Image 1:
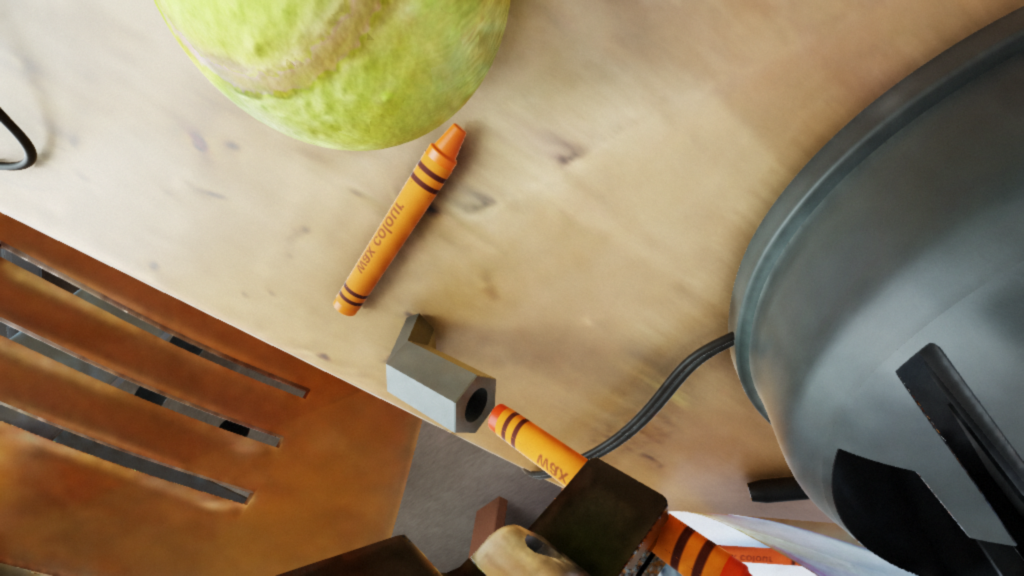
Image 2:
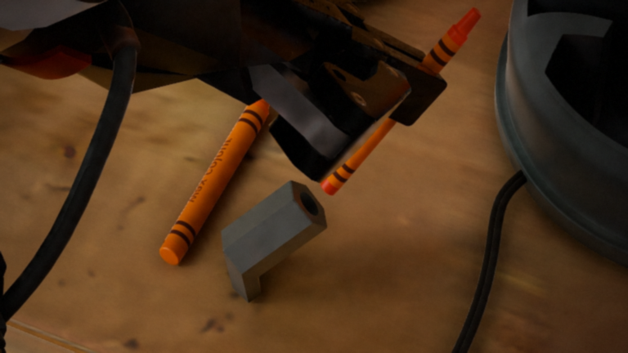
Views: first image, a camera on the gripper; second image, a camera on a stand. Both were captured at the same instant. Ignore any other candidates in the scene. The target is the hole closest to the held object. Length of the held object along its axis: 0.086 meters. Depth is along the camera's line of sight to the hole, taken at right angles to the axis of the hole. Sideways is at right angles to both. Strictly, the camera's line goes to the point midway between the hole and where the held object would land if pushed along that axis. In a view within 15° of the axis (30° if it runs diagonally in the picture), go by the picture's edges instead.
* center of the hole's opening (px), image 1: x=476, y=405
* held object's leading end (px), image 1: x=495, y=415
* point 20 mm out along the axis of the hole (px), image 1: x=525, y=431
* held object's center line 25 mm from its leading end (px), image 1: x=551, y=454
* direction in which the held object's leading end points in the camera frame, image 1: [-0.63, -0.22, 0.74]
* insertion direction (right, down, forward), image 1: [-0.78, -0.26, 0.57]
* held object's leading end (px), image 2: x=326, y=189
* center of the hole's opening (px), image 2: x=309, y=203
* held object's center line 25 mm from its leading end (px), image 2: x=368, y=139
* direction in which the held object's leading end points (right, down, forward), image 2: [-0.60, 0.71, 0.37]
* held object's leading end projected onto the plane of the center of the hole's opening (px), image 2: x=308, y=202
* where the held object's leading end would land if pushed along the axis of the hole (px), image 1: x=475, y=404
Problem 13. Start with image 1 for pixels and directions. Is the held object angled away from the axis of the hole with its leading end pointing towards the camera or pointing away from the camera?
away
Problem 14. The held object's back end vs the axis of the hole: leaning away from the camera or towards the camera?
towards
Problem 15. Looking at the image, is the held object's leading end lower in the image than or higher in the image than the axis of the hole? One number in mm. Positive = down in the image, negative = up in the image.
0
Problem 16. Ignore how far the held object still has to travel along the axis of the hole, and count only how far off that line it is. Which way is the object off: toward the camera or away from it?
Toward the camera, 1 mm.
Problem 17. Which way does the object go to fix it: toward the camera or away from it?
Away from the camera, 1 mm.
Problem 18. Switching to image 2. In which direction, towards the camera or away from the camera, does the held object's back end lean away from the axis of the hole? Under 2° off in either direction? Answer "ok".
towards
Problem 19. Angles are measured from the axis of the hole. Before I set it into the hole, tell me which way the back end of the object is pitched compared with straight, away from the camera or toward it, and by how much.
Toward the camera by 3°
